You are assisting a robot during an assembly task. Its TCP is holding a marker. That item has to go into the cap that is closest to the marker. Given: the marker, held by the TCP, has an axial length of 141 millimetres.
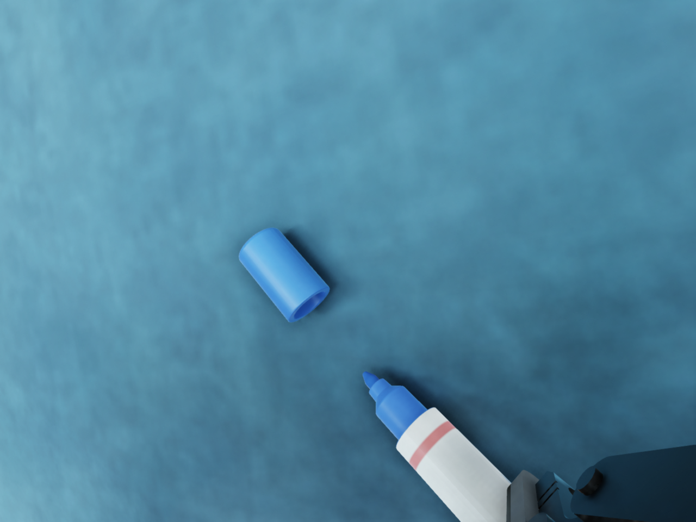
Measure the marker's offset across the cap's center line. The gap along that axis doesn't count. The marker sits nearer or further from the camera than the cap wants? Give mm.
Further, 4 mm.

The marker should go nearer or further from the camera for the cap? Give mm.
Nearer, 4 mm.

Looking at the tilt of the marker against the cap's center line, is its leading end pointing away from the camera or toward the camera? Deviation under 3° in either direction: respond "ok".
away

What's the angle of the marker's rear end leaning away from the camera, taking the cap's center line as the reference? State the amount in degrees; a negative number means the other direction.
-18.0
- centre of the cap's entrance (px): (309, 305)
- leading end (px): (363, 372)
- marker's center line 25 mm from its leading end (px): (414, 426)
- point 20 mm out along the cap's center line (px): (345, 348)
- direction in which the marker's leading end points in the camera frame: [-0.64, -0.56, 0.53]
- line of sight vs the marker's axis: 69.0°
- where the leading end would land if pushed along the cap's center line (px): (310, 308)
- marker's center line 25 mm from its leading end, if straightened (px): (412, 431)
